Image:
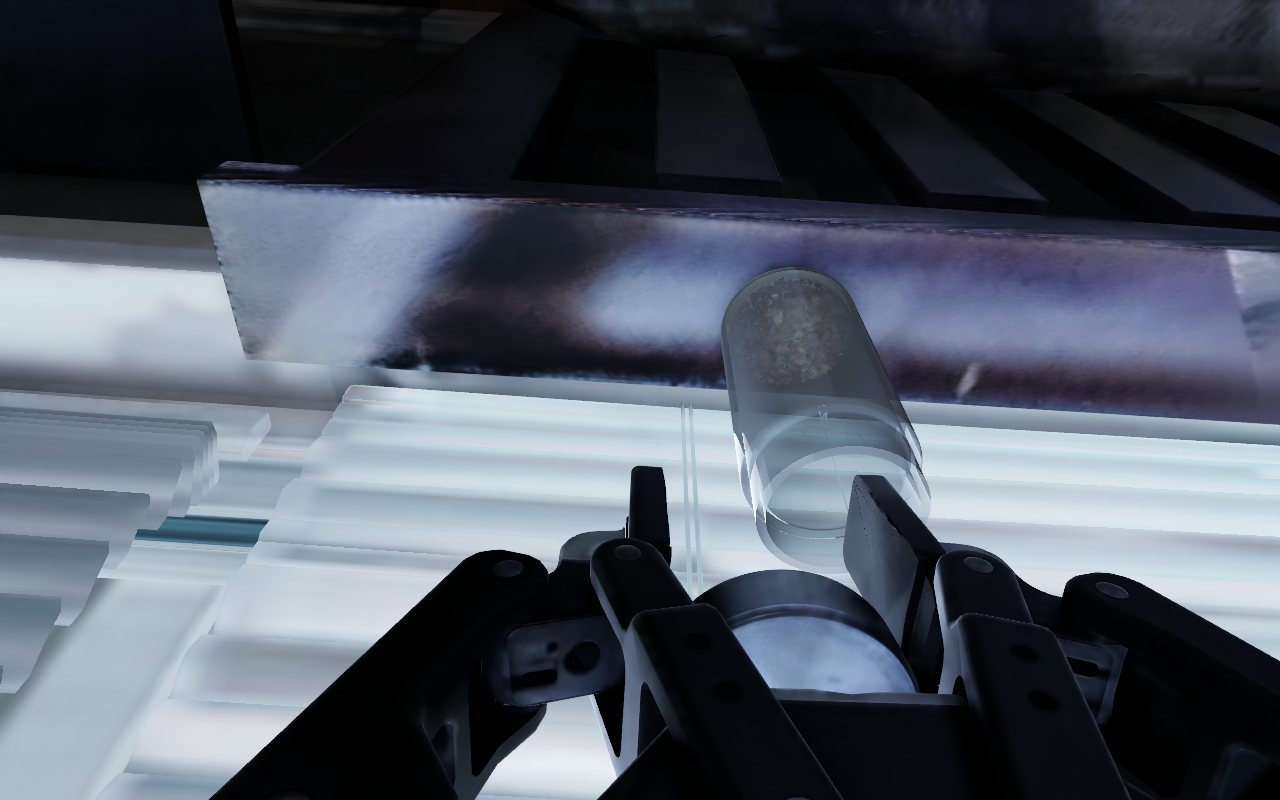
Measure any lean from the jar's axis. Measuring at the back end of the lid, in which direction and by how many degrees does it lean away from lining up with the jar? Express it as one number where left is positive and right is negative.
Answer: -6°

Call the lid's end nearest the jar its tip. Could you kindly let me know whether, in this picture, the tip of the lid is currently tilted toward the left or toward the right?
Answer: The tip is tilted toward the left.

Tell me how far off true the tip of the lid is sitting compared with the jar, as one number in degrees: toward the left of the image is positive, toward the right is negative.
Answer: 6°

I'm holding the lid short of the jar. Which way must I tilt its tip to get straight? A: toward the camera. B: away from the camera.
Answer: A

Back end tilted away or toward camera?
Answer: toward

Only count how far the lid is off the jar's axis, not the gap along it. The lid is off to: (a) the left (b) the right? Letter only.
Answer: a
